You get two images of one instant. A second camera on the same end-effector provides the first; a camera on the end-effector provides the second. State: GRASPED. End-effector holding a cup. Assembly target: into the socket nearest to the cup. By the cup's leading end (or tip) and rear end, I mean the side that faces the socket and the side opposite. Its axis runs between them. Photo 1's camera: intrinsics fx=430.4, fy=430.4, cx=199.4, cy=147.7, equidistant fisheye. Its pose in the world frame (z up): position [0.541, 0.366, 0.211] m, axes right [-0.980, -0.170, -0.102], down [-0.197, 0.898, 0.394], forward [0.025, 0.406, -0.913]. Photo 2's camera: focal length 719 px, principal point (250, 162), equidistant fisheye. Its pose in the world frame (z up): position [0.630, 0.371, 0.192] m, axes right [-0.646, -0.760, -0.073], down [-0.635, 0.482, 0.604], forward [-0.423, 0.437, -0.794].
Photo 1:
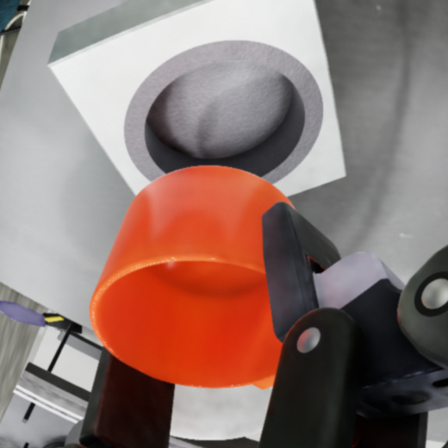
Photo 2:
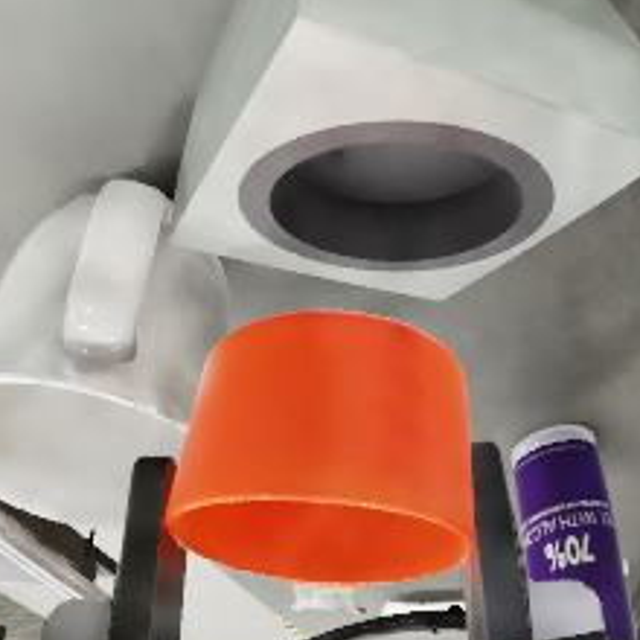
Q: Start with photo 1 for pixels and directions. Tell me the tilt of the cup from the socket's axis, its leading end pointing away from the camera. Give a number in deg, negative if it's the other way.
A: 13
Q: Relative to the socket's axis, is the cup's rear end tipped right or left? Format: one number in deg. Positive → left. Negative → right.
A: 9
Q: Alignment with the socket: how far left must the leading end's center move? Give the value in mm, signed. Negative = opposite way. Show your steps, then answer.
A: Leading end at (212, 234), socket at (226, 131)
Gap along the axis ≈ 38.4 mm
Pushed straight in, it lands at (197, 147)
Its miss has a component of 31.8 px left
Scale that way ≈ 2.89 px/mm
Offset = 31.8 / 2.89 = 11.0 mm
Answer: -11.0
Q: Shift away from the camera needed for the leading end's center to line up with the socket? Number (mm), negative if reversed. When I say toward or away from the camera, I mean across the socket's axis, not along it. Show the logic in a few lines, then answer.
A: Photo 1: leading end at (212, 234), socket at (226, 131)
Photo 2: leading end at (335, 377), socket at (396, 210)
Let g be the gap along the axis, d the offset away from photo 1's camera, and s the offset to the right in photo 1
s ≈ -11.0 mm
In photo 1 it looks 27.6 mm out along the axis: 0.65 g + 0.76 d + 0.04 s = 27.6
In photo 2 it looks 32.5 mm out along the axis: 0.89 g + 0.37 d + 0.28 s = 32.5
Solving: g = 38.2 mm, d = 4.2 mm
Answer: -4.2
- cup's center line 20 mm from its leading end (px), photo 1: (208, 287)
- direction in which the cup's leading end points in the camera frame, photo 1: [0.08, -0.51, 0.86]
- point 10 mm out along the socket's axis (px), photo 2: (395, 252)
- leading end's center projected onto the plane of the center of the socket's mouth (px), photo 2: (344, 203)
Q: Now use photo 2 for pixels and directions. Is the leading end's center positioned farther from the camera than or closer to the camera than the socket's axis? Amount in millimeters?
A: 2.9 mm closer
